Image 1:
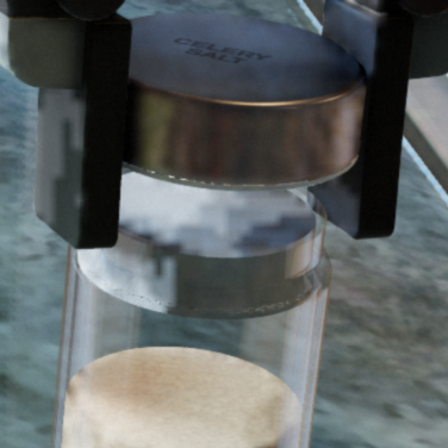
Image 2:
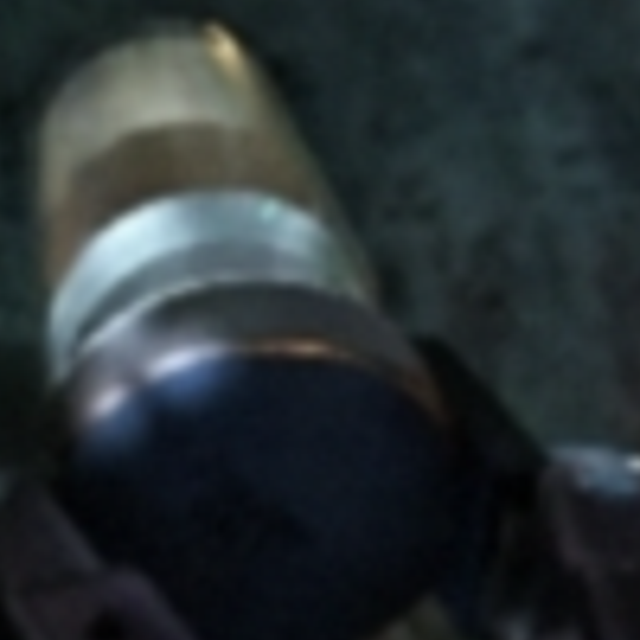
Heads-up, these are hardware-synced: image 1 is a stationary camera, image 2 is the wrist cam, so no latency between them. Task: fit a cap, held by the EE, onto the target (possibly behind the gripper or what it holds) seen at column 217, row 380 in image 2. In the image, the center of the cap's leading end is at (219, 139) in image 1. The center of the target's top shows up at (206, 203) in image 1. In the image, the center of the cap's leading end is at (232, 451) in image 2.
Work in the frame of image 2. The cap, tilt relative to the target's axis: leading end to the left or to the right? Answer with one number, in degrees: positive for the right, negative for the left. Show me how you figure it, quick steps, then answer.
Leading end at (232, 451)
10 mm back along its center line: (247, 499)
If it were straight, that would be at (246, 502)
The difference has a component of 1.9 px to the right
At about 9.32 px/mm, that's 1.9 / 9.32 = 0.2 mm
Its tail end leans asin(0.2 / 10) = 1° that way, so its leading end points to the left
=> -1

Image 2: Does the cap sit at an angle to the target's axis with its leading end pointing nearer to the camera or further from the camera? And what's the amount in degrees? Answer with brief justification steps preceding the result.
If it were straight, the cap would be seen about 35° from end-on
It's seen about 34° from end-on
Its tail end leans 35 - 34 = 1° nearer to the camera, so its leading end points further from the camera
=> further, 1°

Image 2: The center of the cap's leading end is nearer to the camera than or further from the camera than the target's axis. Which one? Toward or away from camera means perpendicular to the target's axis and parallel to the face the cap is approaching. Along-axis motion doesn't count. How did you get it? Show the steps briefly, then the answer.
Image 2: leading end at (232, 451), target at (217, 380)
Image 1: leading end at (219, 139), target at (206, 203)
Let g be the gap along the axis, d the offset away from image 2's camera, and s the offset to the right in image 2
s ≈ -0.5 mm
In image 2 it looks 8.4 mm out along the axis: 0.54 g + 0.84 d = 8.4
In image 1 it looks 10.5 mm out along the axis: 0.91 g - 0.3 d + 0.27 s = 10.5
Solving: g = 12.4 mm, d = 2.1 mm
=> further
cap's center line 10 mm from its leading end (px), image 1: (225, 81)
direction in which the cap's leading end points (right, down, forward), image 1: [-0.11, 0.92, 0.39]
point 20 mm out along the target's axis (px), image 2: (243, 474)
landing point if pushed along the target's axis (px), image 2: (217, 395)
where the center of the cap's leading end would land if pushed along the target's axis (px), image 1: (211, 209)

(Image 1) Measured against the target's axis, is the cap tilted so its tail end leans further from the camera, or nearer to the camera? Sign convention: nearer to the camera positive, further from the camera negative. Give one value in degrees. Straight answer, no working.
-2

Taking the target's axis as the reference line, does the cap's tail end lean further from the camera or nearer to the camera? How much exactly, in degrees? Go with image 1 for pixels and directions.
further, 2°
